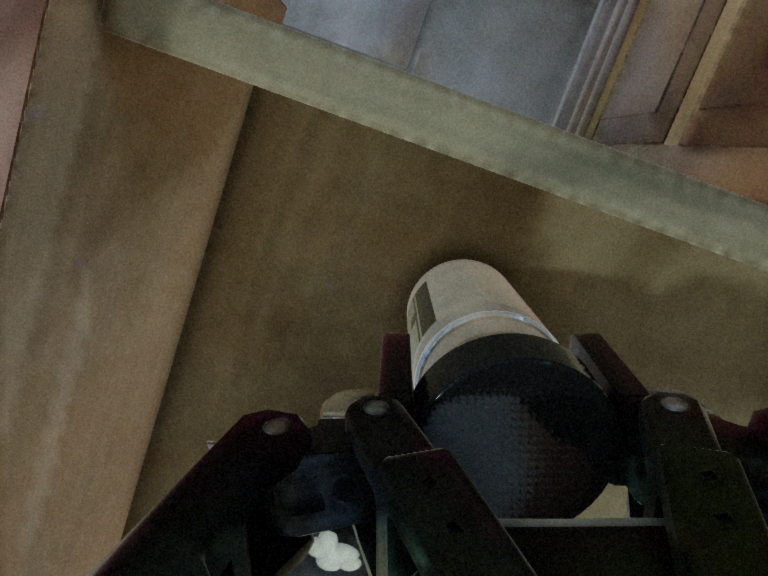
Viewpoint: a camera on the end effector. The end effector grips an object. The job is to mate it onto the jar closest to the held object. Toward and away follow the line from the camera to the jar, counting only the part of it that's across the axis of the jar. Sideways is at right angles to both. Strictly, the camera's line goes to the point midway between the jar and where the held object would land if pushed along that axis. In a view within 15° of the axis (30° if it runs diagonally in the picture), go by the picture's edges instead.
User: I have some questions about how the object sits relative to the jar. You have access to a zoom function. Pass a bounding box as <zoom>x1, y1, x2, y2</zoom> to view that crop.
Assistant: <zoom>300, 216, 660, 576</zoom>
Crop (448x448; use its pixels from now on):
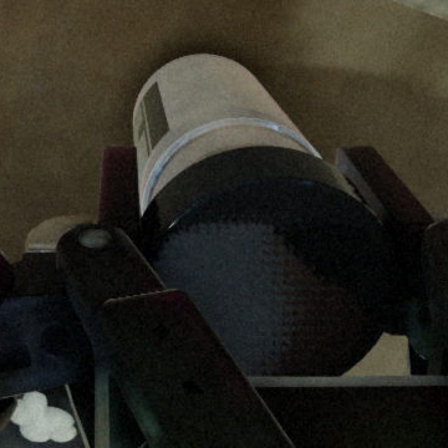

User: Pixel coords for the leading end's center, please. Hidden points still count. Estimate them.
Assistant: (252, 256)

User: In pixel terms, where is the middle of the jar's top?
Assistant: (249, 236)

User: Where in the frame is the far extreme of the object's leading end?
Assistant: (288, 349)

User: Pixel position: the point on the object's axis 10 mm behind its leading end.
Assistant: (265, 288)

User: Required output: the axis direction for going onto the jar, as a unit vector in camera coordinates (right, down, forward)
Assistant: [0.02, -0.22, 0.97]

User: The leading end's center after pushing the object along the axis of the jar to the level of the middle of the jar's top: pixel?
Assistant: (240, 224)

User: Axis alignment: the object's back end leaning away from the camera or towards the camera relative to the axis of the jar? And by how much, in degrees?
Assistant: 8 degrees away

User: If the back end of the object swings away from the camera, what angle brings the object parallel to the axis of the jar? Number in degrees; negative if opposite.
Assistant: -8

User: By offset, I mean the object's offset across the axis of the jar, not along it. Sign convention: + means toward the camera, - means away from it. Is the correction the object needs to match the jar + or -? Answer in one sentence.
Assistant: The correction is -.

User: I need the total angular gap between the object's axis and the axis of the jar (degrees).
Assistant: 8
